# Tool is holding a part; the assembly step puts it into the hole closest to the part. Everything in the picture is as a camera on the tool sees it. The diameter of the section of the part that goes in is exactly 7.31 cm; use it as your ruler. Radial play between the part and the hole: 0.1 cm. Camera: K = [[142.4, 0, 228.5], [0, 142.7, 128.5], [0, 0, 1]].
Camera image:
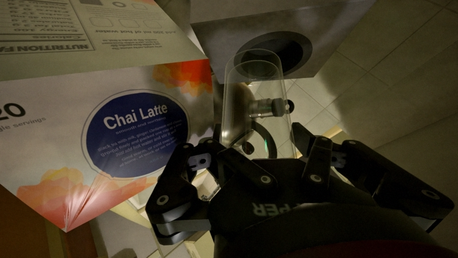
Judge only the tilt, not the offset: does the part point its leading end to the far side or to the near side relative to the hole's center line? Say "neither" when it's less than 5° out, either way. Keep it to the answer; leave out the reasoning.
neither
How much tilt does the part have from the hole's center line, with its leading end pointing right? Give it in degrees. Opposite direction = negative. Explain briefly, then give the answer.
Leading end at x=252, y=66
50 mm back along its center line: x=254, y=103
If it were straight, that would be at x=252, y=104
The difference has a component of 1.2 px right
At about 0.83 px/mm, that's 1.2 / 0.83 = 1.4 mm
Its tail end leans asin(1.4 / 50) = 2° that way, so its leading end points left
So: -2
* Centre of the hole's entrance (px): x=270, y=61
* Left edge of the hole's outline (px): x=241, y=65
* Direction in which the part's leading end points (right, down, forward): [-0.02, -0.98, 0.17]
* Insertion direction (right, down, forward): [0.01, -0.99, 0.16]
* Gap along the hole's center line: 6.4 mm
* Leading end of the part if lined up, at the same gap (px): x=270, y=66
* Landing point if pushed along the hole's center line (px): x=252, y=61
